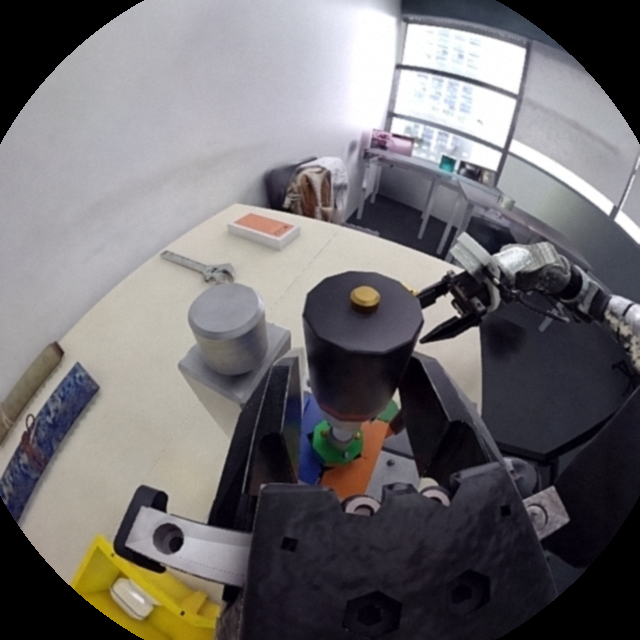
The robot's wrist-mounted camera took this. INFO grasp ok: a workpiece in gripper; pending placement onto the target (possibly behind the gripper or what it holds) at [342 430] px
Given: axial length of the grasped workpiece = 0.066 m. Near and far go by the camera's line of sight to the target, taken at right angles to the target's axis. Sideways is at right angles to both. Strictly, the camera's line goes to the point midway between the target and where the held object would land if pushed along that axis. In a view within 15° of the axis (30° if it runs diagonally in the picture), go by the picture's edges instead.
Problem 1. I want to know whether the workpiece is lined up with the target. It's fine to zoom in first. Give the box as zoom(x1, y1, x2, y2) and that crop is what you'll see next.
zoom(280, 360, 400, 480)
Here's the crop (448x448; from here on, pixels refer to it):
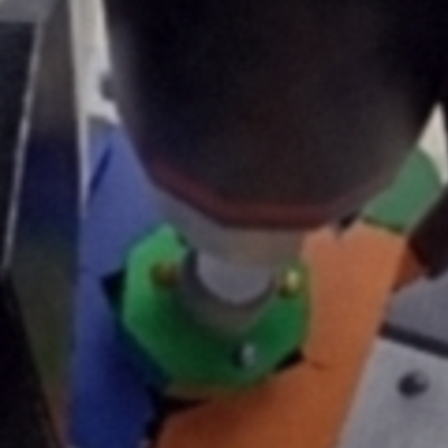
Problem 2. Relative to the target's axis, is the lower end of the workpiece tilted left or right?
right
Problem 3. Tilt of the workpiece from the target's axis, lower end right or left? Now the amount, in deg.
7 degrees right
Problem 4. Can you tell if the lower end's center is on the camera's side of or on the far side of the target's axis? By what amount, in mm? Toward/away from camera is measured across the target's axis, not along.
6.1 mm to the far side
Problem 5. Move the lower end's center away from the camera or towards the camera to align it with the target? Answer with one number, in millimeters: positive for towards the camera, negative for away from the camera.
6.1
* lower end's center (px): x=262, y=157
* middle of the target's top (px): x=234, y=265
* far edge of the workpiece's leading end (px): x=307, y=66
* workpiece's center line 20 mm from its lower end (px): x=275, y=79
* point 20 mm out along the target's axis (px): x=261, y=217
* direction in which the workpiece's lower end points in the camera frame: [0.03, 0.70, 0.72]
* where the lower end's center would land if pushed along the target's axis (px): x=231, y=221
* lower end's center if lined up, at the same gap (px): x=266, y=208
